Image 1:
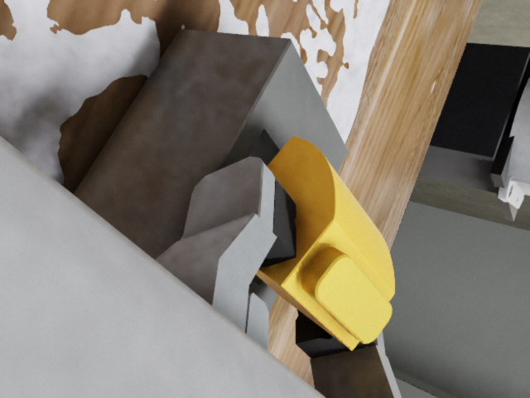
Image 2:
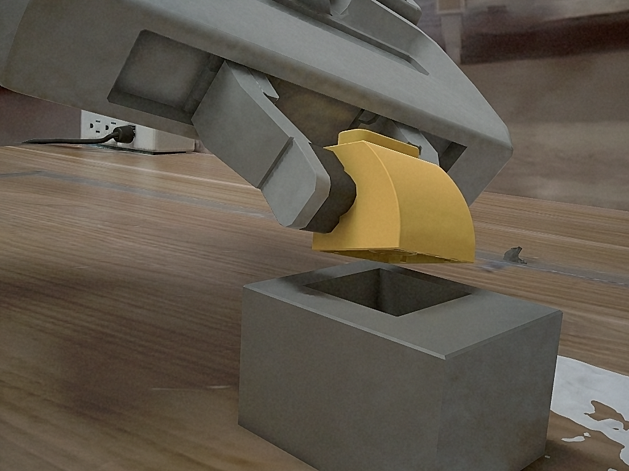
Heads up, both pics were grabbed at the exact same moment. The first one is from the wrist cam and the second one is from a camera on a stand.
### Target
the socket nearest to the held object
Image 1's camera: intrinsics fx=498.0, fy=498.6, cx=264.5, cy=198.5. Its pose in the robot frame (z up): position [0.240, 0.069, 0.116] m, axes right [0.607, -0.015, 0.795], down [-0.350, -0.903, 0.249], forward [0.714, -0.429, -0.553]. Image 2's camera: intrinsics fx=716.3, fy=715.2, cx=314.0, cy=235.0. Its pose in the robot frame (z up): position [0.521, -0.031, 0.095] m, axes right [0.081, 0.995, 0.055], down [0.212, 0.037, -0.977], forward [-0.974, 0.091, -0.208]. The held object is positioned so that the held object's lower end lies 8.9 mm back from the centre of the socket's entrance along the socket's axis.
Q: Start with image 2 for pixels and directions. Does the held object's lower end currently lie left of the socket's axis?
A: no
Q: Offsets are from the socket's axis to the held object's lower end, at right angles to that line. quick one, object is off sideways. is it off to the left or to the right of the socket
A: to the right
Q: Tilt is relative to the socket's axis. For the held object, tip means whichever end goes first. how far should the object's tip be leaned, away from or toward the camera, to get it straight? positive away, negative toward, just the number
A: +19°
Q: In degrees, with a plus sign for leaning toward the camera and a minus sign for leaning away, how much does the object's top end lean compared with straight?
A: -19°
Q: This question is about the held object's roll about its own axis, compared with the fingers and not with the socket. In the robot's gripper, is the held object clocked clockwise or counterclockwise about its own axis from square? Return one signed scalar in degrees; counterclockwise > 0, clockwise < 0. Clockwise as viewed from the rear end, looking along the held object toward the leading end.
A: +1
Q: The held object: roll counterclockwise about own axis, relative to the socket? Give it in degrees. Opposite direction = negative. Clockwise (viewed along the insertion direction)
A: -4
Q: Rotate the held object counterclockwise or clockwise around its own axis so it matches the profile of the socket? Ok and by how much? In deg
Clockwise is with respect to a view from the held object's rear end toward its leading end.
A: counterclockwise, 4°
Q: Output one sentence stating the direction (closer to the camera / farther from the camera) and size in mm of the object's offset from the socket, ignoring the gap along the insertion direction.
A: The object is 1.6 mm farther from the camera.
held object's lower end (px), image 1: [285, 219]
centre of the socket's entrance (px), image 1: [261, 212]
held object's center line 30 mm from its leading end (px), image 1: [368, 265]
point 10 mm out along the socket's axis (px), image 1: [292, 222]
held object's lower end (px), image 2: [392, 256]
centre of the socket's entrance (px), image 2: [387, 289]
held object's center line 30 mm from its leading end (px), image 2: [400, 149]
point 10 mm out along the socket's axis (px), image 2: [390, 254]
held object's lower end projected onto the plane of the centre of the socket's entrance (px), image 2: [390, 288]
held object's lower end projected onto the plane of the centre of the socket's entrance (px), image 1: [258, 210]
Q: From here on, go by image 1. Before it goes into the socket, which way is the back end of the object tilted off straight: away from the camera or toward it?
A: The back end is tilted 17° toward the camera.
